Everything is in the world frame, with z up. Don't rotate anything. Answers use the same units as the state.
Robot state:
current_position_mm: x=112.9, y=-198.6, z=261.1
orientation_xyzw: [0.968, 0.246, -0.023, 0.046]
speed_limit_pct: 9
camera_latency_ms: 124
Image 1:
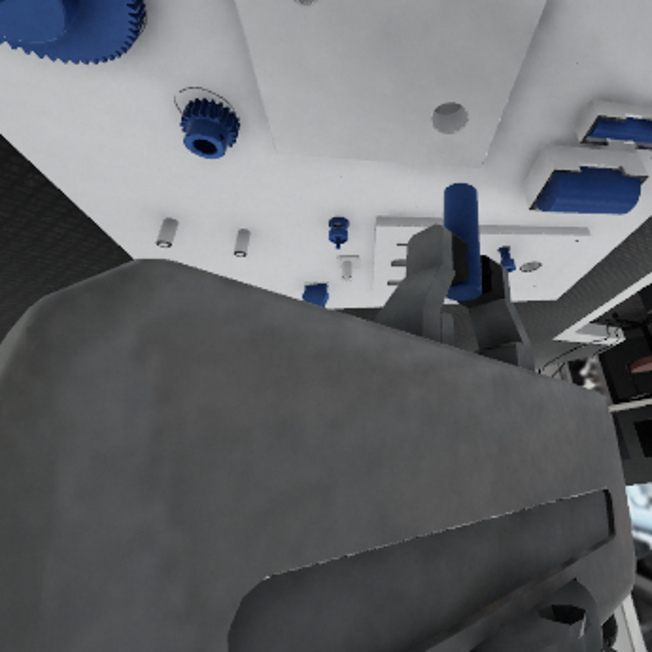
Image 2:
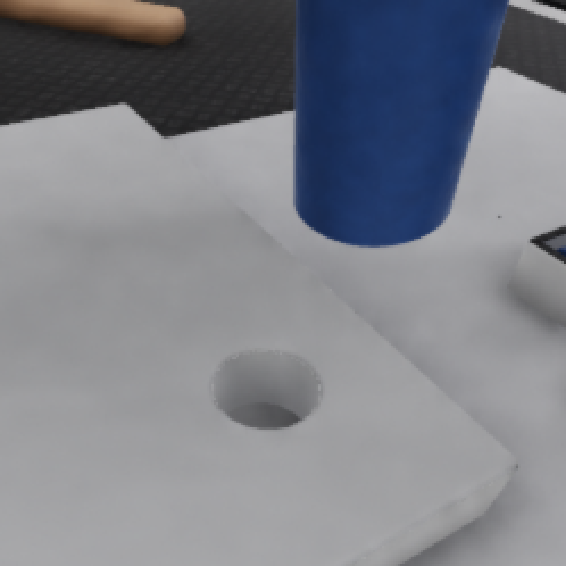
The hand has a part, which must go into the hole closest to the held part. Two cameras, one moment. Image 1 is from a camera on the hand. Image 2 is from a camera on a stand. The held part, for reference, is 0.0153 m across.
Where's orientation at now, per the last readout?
[0.968, 0.246, -0.023, 0.046]
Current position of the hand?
x=112.9, y=-198.6, z=261.1
